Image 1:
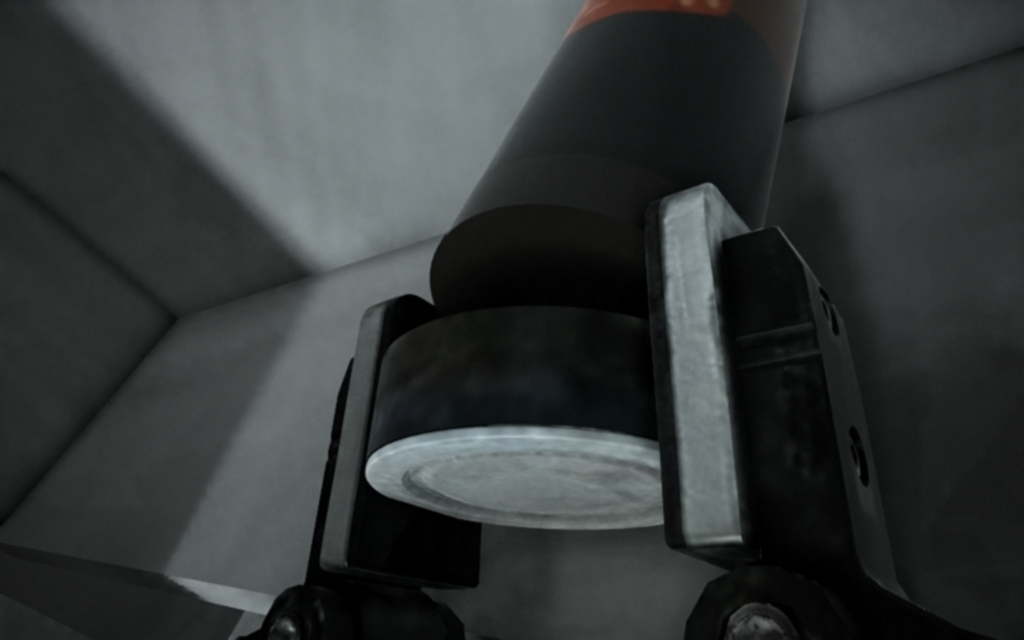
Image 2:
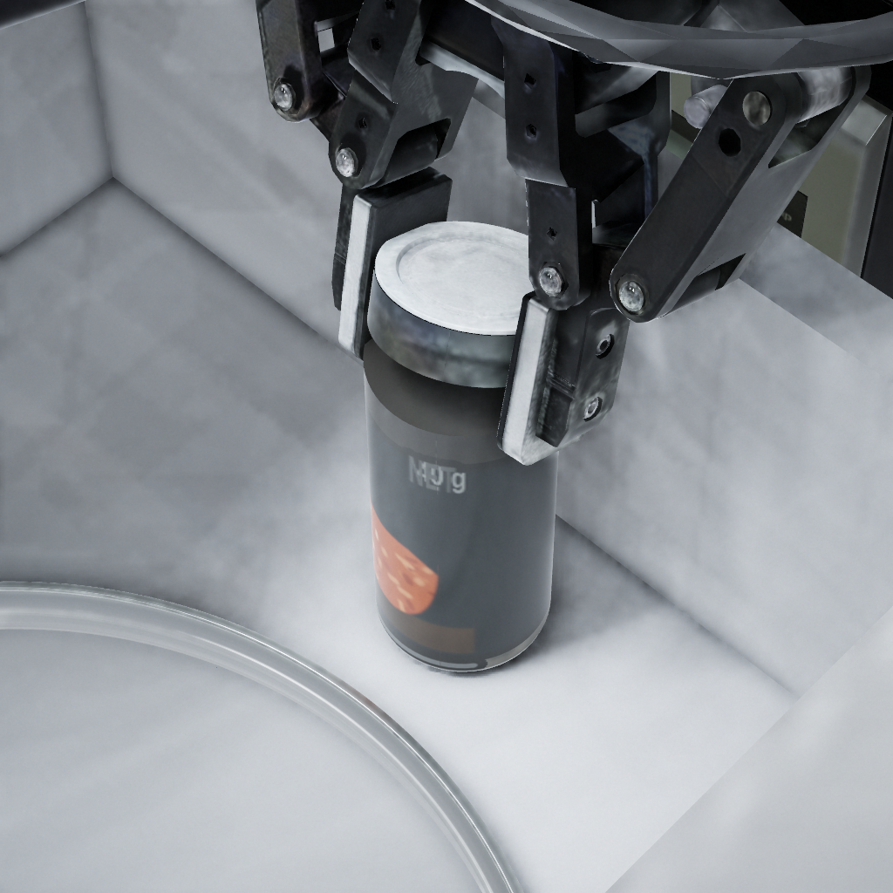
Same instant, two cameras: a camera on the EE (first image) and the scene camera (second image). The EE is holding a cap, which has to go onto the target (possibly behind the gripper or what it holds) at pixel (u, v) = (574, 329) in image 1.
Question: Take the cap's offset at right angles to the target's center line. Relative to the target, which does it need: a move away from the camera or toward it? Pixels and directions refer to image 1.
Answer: toward
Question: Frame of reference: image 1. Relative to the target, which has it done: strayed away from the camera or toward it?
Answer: away
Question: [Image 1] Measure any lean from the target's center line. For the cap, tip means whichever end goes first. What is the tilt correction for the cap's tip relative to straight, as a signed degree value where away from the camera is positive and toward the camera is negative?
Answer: +9°
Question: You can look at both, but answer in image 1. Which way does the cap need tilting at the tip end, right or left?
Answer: Right
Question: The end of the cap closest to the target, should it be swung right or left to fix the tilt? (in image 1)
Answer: It should be swung right.
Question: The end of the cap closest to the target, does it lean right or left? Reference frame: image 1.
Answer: It leans left.
